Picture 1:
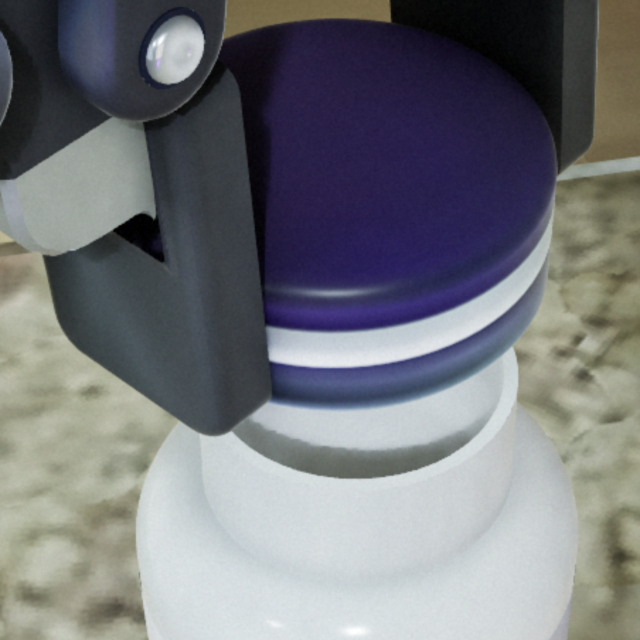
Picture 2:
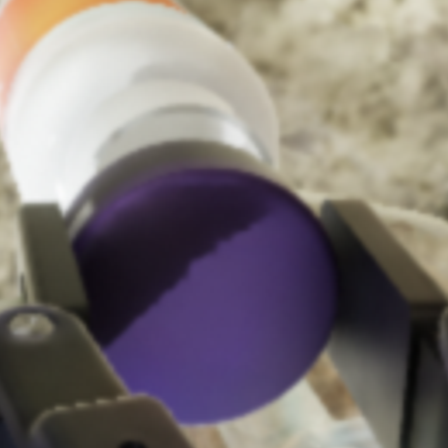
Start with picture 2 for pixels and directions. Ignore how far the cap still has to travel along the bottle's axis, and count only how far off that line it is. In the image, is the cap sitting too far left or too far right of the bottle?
Left

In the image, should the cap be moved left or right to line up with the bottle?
Right

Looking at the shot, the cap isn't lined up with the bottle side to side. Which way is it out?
Left

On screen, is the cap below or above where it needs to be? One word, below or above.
below
